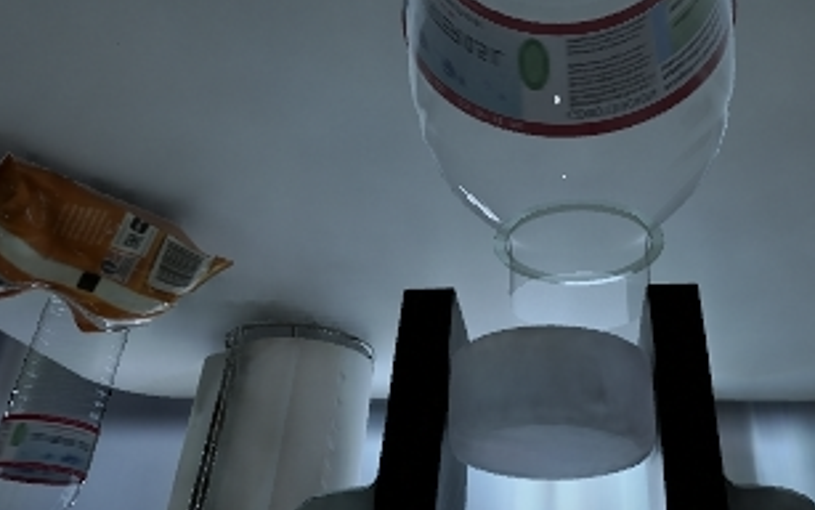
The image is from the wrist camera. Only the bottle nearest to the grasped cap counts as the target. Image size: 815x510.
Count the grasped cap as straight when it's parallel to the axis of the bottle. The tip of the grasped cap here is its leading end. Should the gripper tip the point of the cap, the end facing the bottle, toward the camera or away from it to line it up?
Toward the camera

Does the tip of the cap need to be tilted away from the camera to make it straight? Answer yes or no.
no

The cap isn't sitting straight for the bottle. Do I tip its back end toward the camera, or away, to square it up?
Away

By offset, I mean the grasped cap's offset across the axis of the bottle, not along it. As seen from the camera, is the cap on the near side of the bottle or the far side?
near

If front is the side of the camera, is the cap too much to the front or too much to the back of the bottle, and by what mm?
Too much to the front, 8.4 mm.

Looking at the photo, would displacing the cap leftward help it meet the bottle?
No

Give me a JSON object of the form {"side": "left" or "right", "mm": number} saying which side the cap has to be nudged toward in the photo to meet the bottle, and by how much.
{"side": "right", "mm": 4.4}

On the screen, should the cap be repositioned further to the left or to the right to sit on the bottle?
It should be repositioned further to the right.
